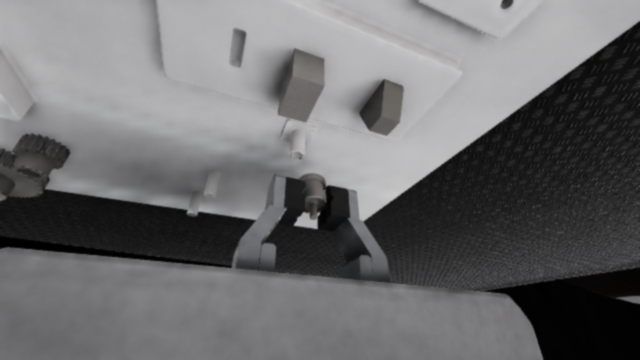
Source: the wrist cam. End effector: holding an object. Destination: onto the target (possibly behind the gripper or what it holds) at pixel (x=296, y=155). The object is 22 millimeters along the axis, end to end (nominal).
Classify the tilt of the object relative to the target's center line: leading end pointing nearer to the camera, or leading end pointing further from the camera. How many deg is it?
further, 13°

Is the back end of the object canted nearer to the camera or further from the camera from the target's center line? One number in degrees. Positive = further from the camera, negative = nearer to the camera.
-13

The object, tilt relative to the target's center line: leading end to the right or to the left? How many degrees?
left, 4°

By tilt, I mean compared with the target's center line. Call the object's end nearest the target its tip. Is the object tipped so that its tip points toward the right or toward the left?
Its tip points toward the left.
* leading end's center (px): (311,182)
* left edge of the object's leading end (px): (296,182)
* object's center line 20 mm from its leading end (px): (313,214)
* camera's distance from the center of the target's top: 15.2 cm
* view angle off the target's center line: 54°
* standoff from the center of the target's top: 17.1 mm
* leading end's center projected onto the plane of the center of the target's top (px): (311,155)
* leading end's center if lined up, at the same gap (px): (295,182)
